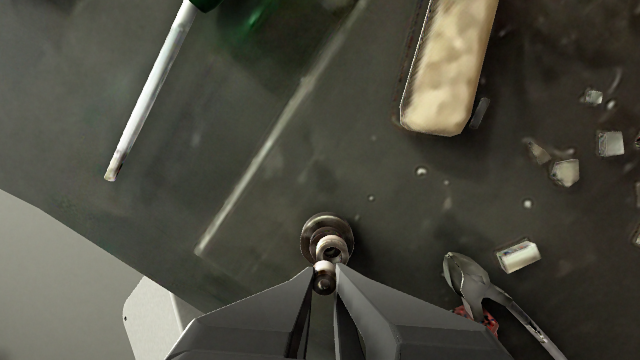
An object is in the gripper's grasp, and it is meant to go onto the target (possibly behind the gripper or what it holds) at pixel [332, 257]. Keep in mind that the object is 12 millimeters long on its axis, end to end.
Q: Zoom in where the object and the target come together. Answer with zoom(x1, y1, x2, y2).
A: zoom(270, 210, 370, 310)
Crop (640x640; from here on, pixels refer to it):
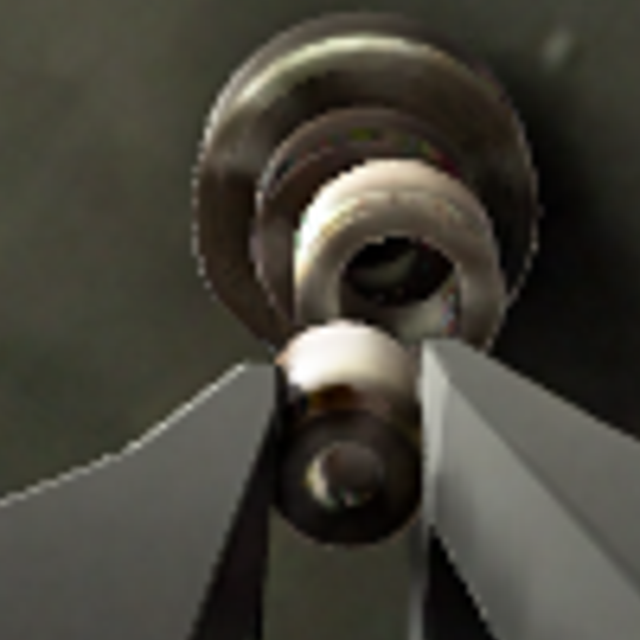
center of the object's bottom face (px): (346, 387)
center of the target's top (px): (399, 303)
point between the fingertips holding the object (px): (344, 433)
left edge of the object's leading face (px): (268, 388)
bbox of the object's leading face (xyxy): [269, 316, 422, 456]
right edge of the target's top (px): (505, 300)
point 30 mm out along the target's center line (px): (415, 554)
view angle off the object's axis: 31.6°
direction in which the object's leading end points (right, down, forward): [0.02, -0.21, 0.98]
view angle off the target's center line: 27.4°
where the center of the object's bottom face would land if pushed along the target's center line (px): (346, 359)

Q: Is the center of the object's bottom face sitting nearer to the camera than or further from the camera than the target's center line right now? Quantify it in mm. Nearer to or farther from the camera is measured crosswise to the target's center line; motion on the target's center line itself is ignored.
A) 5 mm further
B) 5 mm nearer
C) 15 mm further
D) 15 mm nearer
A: A

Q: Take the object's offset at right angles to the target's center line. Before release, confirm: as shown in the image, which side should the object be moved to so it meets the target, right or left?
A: Right

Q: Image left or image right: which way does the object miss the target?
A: Image left
